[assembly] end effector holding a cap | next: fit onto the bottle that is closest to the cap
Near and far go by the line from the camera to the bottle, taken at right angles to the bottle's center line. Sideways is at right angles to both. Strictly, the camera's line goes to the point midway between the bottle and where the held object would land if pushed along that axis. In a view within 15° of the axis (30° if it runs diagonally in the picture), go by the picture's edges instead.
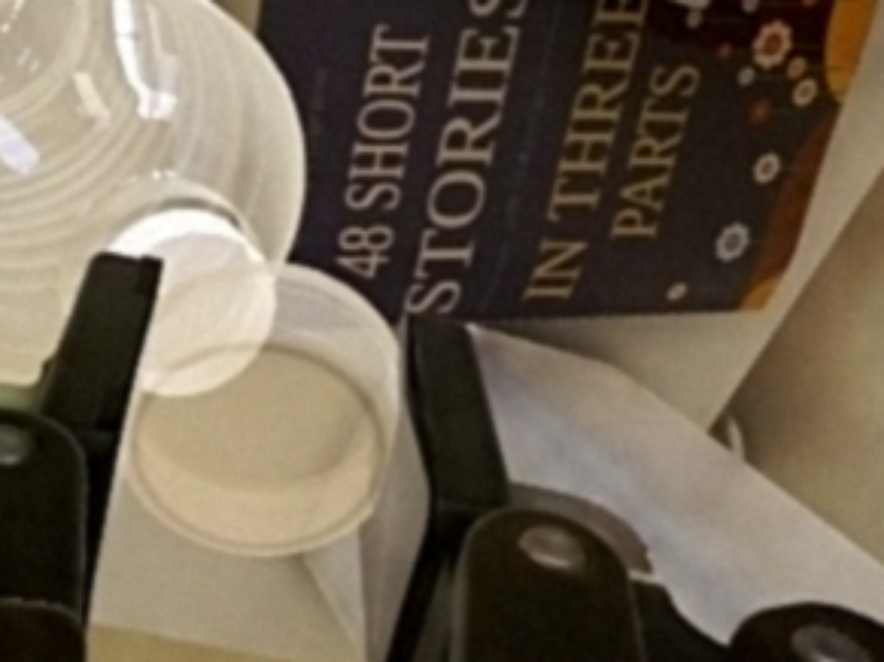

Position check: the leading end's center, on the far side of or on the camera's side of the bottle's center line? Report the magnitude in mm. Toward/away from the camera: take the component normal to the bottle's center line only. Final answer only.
Camera's side, 7 mm
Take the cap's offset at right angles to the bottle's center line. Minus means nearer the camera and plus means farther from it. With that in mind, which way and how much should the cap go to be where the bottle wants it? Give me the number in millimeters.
+7 mm
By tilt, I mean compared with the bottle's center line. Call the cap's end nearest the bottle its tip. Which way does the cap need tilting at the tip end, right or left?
Left
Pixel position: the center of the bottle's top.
[191, 316]
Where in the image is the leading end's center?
[263, 384]
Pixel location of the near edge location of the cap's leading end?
[190, 275]
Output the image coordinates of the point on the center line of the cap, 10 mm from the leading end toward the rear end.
[258, 443]
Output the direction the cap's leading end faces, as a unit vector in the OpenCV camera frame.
[0.07, -0.58, 0.81]
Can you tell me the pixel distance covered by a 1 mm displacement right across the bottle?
8.4
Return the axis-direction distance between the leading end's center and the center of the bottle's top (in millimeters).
28 mm
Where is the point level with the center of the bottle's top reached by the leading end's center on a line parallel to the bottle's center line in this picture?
[172, 270]
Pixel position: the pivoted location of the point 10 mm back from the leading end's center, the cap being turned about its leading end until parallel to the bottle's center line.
[303, 433]
